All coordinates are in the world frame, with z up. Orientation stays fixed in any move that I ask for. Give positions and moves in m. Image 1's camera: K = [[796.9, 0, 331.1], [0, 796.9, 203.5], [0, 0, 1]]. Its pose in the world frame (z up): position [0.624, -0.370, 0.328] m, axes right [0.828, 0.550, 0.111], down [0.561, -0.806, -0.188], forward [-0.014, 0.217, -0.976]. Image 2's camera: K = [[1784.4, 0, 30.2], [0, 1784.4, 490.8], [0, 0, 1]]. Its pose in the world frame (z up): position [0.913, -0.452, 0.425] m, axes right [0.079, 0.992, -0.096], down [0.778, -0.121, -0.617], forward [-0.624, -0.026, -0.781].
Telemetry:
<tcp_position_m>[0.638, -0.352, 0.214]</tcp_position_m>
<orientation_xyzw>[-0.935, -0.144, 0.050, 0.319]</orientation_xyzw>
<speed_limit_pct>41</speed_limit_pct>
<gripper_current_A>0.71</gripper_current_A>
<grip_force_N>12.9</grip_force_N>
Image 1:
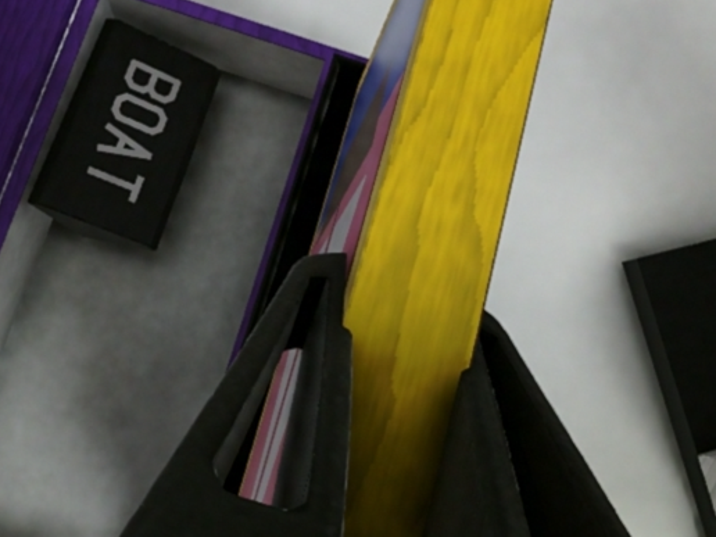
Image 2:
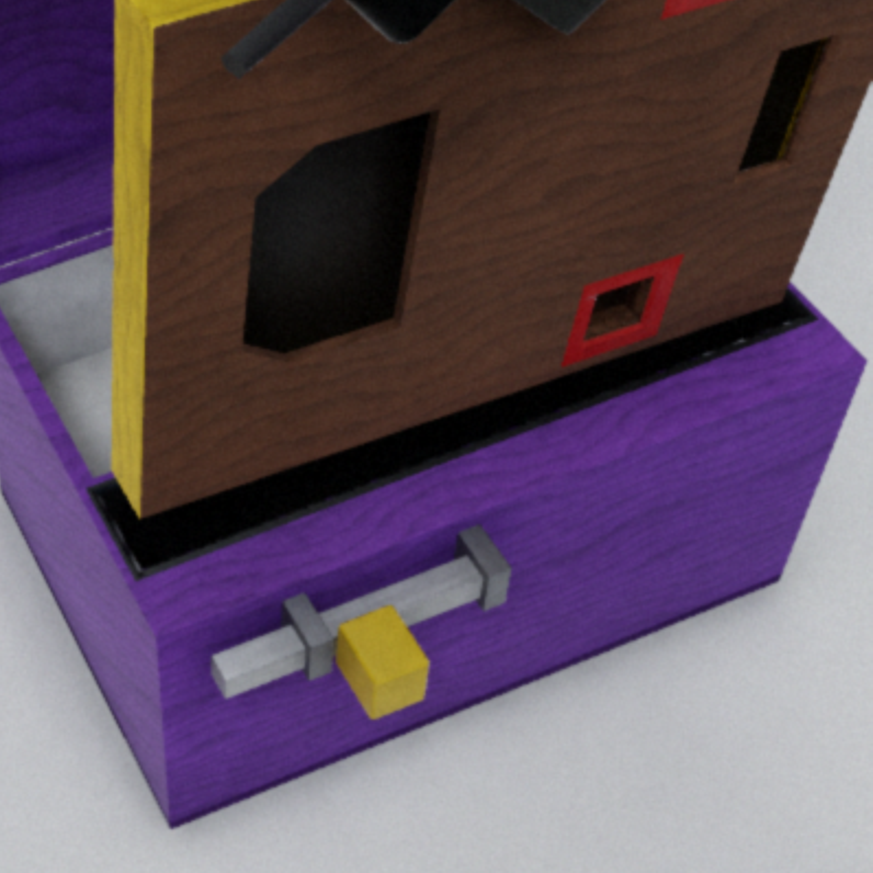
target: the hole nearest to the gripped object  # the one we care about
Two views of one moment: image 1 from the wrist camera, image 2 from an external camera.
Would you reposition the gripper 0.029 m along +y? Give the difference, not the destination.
[0.000, 0.029, 0.000]
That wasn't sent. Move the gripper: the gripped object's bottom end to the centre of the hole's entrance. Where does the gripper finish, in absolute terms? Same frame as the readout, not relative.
[0.633, -0.350, 0.202]
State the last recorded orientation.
[-0.935, -0.144, 0.050, 0.319]
